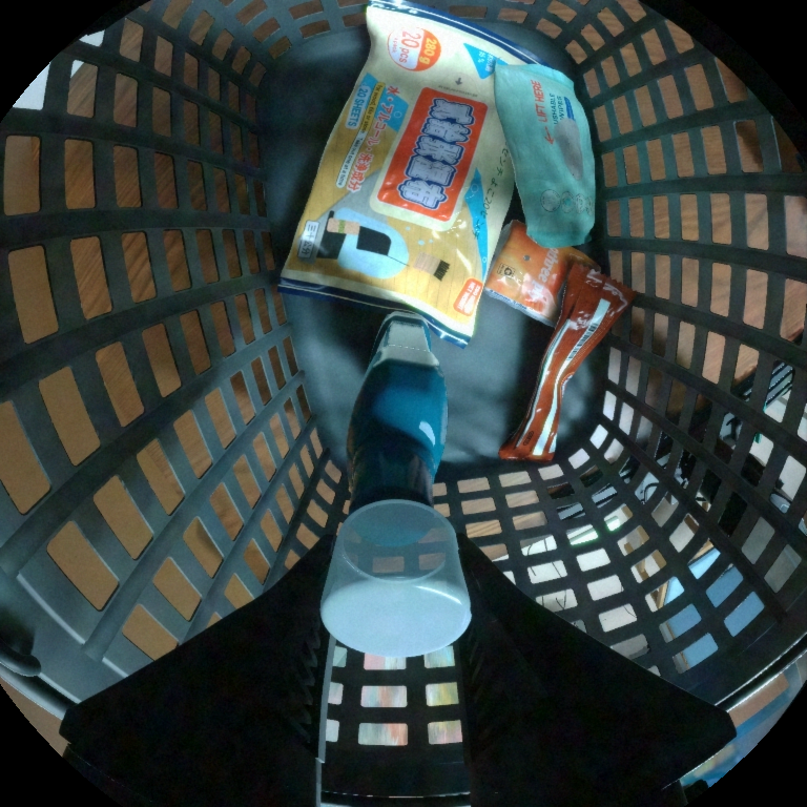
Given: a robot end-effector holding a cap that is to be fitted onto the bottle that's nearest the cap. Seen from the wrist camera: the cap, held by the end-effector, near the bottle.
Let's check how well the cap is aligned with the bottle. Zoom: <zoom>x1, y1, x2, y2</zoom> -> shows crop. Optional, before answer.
<zoom>290, 430, 550, 690</zoom>
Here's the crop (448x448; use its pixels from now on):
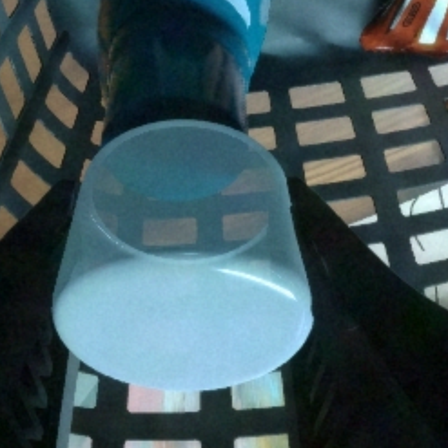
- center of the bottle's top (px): (174,157)
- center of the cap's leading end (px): (184,200)
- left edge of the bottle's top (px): (99,153)
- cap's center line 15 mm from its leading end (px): (183,269)
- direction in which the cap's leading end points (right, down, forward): [0.00, -0.32, 0.95]
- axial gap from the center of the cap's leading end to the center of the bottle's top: 9.5 mm
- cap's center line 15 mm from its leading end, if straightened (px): (183,276)
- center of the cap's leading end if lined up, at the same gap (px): (172,198)
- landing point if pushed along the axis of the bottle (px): (185,159)

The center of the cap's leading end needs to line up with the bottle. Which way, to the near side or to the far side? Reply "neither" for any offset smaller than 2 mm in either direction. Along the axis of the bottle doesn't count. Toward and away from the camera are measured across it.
neither

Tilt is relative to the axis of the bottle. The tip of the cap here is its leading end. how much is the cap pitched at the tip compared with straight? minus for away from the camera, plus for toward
-7°

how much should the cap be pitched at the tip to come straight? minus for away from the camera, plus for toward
+7°
